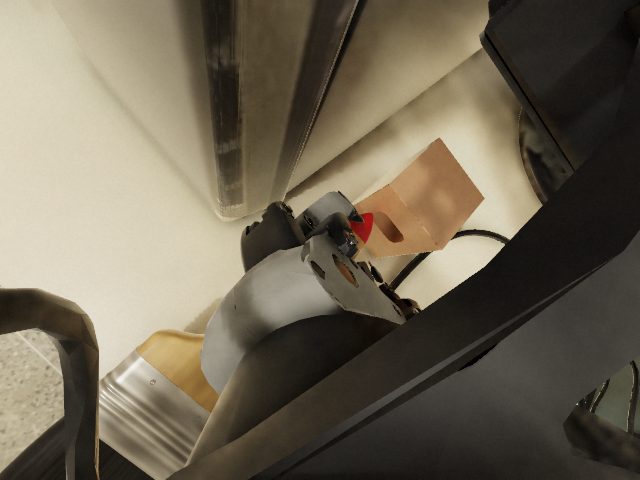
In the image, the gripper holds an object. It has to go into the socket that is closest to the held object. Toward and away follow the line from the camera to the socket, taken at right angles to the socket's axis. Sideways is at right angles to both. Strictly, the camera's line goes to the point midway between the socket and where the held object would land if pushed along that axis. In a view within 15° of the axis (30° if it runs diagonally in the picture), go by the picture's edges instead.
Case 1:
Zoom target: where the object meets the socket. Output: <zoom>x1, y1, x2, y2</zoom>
<zoom>320, 170, 420, 270</zoom>
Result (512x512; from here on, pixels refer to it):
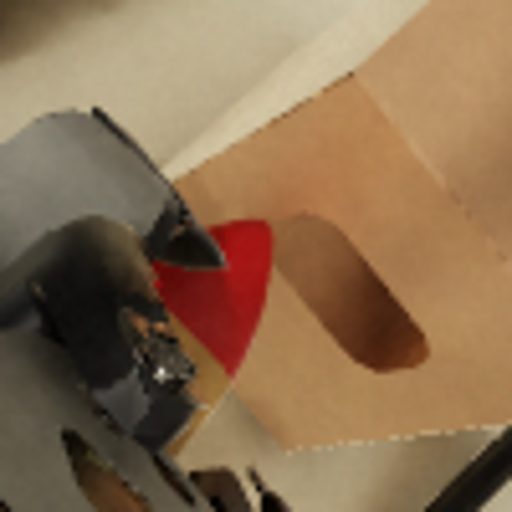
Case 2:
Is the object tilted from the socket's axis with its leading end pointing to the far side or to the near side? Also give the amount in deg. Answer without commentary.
0°
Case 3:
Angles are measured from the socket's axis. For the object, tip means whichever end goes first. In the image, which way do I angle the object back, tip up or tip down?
Tip down
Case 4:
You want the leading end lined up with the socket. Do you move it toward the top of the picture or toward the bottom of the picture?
down
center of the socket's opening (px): (343, 295)
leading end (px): (263, 225)
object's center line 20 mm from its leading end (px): (185, 314)
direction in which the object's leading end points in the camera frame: [0.64, -0.69, 0.33]
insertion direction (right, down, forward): [0.70, -0.64, 0.32]
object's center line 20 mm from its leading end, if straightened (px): (177, 307)
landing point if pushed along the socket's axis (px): (267, 221)
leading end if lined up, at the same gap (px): (339, 299)
